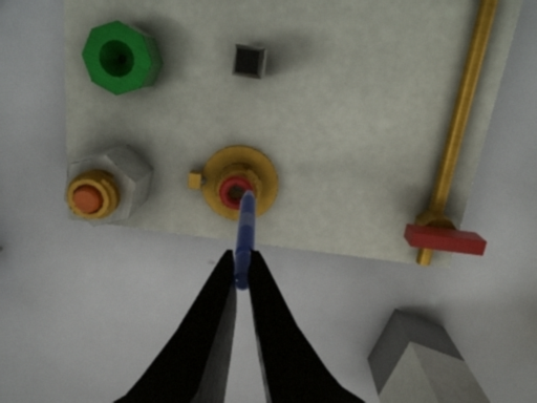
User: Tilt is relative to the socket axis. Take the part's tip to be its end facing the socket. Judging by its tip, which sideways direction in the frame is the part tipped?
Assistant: Left

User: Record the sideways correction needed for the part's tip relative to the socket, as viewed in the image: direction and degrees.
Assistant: Right, 5.4°

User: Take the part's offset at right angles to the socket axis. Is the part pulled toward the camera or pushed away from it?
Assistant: pulled

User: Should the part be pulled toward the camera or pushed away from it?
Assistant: pushed

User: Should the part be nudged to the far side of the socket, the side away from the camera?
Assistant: Yes

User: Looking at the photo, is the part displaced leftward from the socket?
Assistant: No

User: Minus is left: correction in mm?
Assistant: -6 mm

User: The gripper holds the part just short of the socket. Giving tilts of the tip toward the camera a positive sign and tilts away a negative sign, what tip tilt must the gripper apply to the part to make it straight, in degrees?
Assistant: -7.5°
